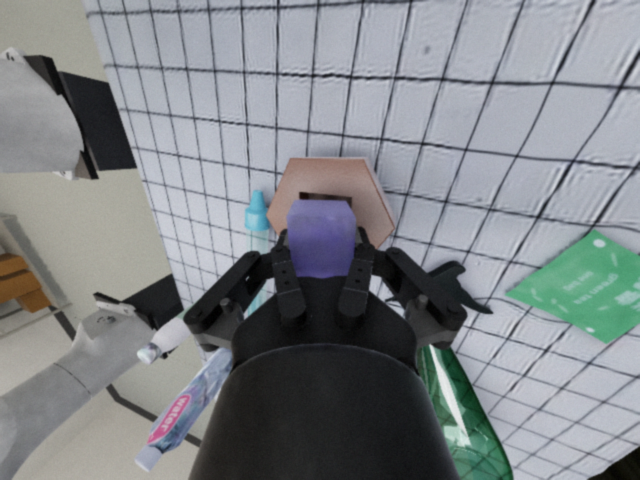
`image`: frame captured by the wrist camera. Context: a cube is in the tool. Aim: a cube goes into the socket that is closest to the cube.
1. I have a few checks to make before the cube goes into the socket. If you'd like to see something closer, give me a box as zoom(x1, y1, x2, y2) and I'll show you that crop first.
zoom(270, 160, 380, 270)
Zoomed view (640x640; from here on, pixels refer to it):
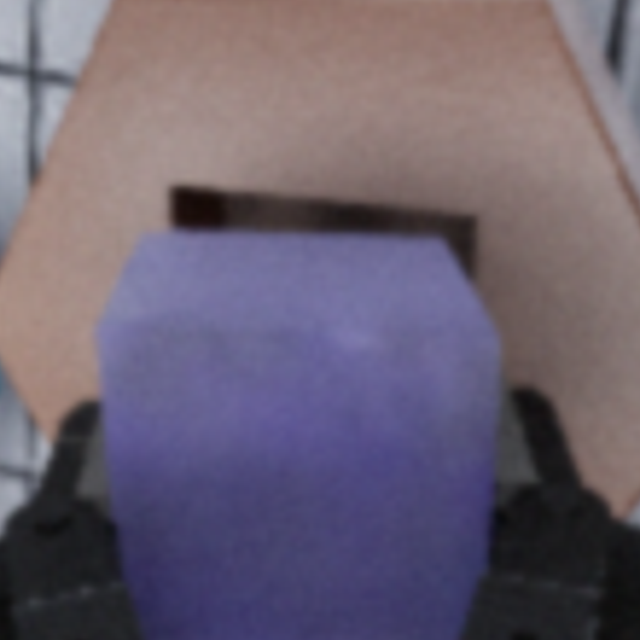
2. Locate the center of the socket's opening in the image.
(315, 357)
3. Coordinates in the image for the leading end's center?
(295, 380)
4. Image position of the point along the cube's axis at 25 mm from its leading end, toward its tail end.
(292, 437)
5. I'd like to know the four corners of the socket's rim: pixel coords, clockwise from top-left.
(166, 185), (479, 204), (458, 523), (180, 484)
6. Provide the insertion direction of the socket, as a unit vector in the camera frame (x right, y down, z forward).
[0.31, -0.39, 0.87]
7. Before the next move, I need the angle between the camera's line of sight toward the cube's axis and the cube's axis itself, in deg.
20°
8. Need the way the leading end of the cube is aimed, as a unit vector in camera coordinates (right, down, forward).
[0.02, -0.41, 0.91]
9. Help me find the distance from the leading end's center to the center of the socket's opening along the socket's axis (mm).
12.7 mm
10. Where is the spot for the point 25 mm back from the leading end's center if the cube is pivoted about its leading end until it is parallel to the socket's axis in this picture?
(243, 434)
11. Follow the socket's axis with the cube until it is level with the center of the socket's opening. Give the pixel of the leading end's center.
(316, 357)
